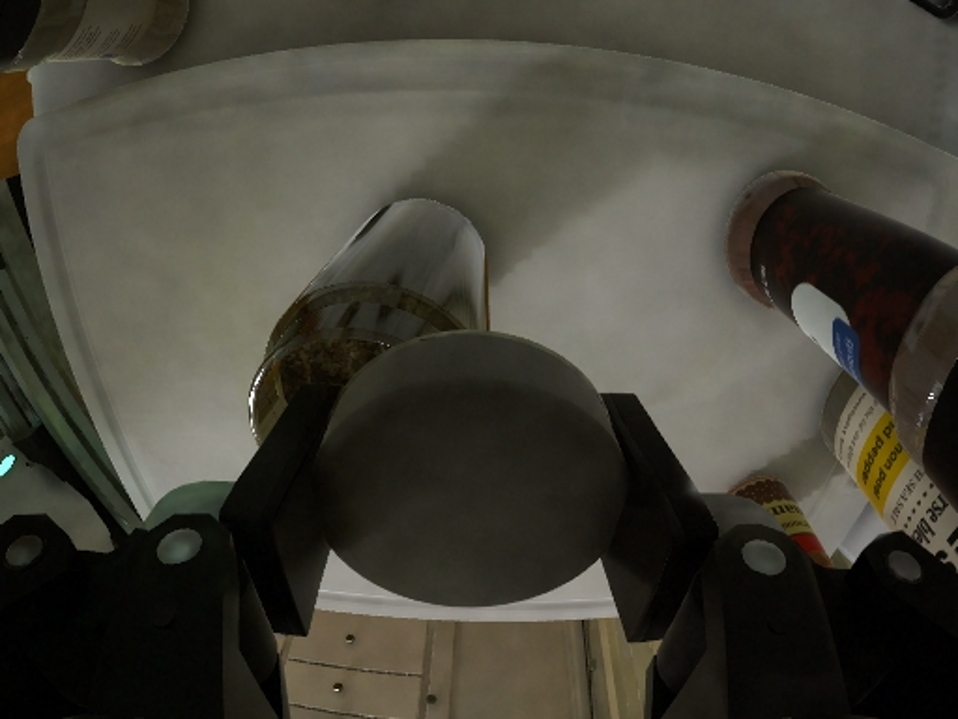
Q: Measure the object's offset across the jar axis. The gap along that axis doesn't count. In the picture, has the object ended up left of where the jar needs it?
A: No
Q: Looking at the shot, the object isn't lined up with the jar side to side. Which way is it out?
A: Right
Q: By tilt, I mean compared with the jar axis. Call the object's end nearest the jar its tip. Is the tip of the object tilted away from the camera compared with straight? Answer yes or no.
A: yes
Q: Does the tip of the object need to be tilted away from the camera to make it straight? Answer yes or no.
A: no
